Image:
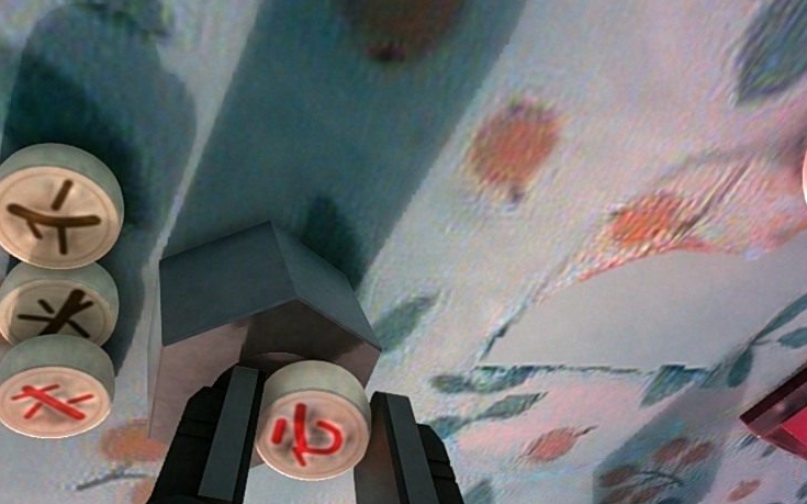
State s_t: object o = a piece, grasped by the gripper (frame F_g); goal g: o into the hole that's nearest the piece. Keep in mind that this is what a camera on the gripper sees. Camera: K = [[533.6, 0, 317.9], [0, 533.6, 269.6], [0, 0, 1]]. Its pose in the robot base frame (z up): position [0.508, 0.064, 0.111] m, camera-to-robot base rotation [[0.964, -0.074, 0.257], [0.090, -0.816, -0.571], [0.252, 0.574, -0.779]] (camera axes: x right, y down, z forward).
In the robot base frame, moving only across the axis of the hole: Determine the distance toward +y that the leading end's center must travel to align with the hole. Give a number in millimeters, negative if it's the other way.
-0.3

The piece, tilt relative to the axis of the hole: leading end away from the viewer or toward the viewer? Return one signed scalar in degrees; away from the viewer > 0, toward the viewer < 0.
+15.1

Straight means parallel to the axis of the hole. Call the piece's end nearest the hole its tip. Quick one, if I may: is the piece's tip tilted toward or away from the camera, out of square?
Away

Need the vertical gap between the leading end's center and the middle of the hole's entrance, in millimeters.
5.0

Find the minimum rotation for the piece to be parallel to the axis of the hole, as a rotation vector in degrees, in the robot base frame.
[12, 15, 0]

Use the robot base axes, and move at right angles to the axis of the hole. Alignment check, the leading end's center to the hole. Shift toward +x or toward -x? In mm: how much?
9.3 mm -x

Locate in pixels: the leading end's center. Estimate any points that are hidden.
[312, 405]

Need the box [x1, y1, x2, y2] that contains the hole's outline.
[208, 352, 323, 433]

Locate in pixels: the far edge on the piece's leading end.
[320, 448]

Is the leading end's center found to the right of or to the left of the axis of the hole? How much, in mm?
9.1 mm right

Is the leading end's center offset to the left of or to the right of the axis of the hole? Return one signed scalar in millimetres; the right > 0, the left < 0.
+9.1

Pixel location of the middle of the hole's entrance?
[266, 395]

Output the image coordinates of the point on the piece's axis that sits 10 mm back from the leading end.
[312, 436]

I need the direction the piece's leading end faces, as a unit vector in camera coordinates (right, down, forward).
[0.00, -0.40, 0.92]

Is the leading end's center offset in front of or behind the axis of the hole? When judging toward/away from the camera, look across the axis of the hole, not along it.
Behind

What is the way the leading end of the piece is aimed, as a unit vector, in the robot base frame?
[0.26, -0.20, -0.94]

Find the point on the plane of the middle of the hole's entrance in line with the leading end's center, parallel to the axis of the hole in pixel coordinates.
[307, 388]

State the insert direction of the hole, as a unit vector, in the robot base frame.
[0.00, 0.00, -1.00]

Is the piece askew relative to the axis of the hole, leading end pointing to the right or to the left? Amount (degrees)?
12.1° right
